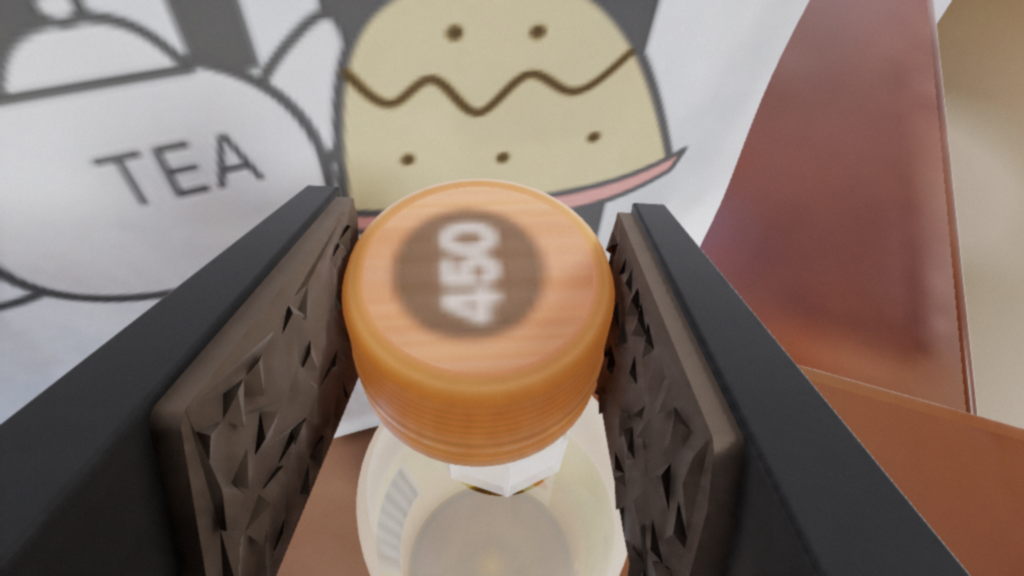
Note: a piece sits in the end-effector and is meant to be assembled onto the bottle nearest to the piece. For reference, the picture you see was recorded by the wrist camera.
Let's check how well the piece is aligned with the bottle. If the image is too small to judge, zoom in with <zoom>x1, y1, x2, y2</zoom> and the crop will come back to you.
<zoom>220, 140, 650, 570</zoom>
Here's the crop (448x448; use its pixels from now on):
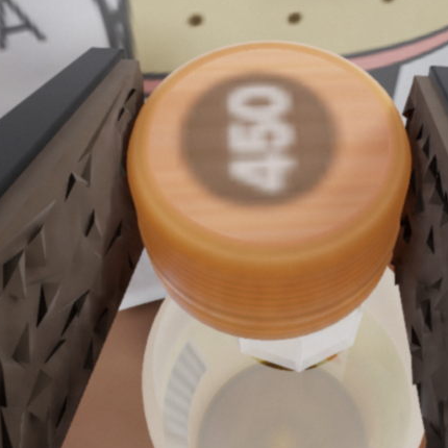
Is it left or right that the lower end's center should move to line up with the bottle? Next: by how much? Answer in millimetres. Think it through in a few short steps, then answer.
Lower end at (271, 221), bottle at (296, 259)
Gap along the axis ≈ 19.9 mm
Pushed straight on, it lands at (271, 283)
Its miss has a component of 24.0 px left
Scale that way ≈ 6.39 px/mm
Offset = 24.0 / 6.39 = 3.8 mm
Answer: Right, 3.8 mm
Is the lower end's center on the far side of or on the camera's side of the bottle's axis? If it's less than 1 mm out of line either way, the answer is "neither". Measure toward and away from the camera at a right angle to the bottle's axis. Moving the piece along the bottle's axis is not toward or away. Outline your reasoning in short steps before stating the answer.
Lower end at (271, 221), bottle at (296, 259)
Gap along the axis ≈ 19.9 mm
Pushed straight on, it lands at (271, 283)
Its miss has a component of 25.1 px towards the camera
Scale that way ≈ 5.92 px/mm
Offset = 25.1 / 5.92 = 4.2 mm
Answer: Camera's side
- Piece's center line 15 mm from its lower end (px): (270, 156)
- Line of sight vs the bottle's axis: 25°
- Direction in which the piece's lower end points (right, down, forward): [-0.04, 0.57, 0.82]
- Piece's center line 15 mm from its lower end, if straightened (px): (271, 157)
